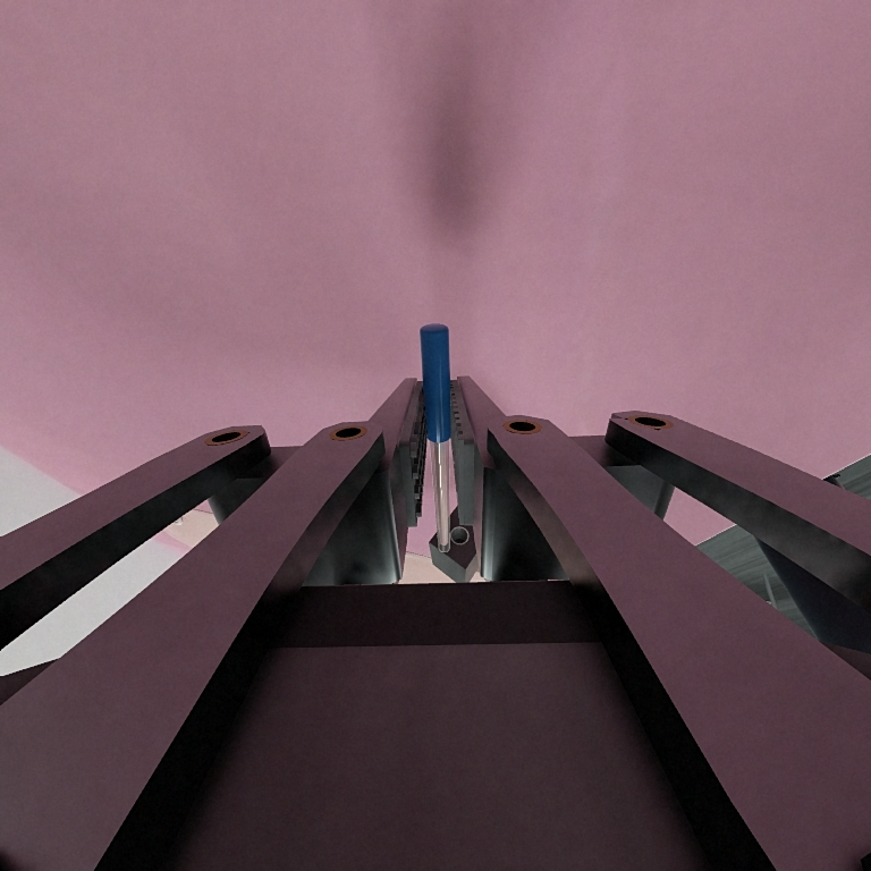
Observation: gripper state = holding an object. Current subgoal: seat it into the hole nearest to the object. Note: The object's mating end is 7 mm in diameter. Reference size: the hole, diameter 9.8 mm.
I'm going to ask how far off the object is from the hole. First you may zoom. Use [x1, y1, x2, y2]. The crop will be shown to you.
[390, 480, 510, 600]
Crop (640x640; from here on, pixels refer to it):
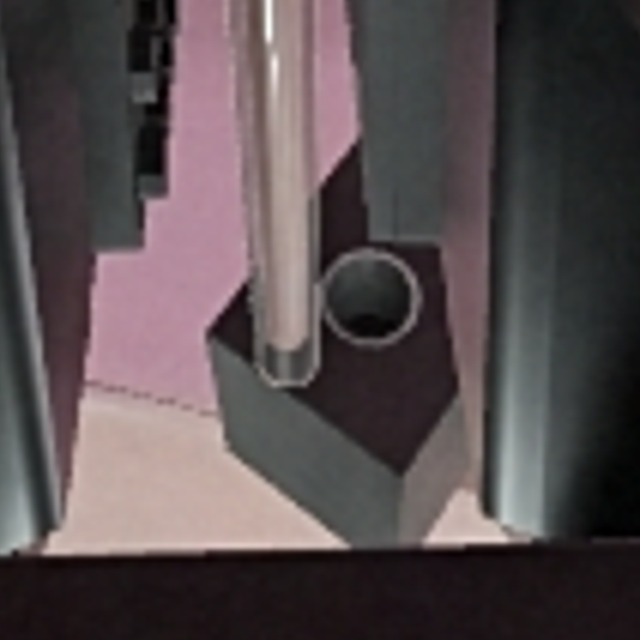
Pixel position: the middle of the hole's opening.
[369, 297]
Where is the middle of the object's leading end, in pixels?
[288, 361]
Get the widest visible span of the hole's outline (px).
88
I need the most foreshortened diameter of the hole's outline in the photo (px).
83
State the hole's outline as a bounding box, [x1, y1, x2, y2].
[325, 255, 413, 340]
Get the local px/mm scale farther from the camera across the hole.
8.6
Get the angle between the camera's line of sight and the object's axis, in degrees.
29
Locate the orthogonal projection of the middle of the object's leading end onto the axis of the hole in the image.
[369, 288]
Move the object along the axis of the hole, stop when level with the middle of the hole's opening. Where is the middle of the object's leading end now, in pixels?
[289, 370]
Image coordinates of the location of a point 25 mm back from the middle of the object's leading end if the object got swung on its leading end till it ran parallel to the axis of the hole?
[278, 255]
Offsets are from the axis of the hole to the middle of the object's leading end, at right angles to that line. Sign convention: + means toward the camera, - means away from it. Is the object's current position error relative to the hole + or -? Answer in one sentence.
The error is +.
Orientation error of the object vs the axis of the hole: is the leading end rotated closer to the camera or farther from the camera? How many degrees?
7° closer
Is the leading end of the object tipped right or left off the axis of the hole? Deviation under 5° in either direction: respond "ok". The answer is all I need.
ok
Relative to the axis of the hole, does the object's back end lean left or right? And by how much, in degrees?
1° right
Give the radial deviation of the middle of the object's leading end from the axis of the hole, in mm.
12.2
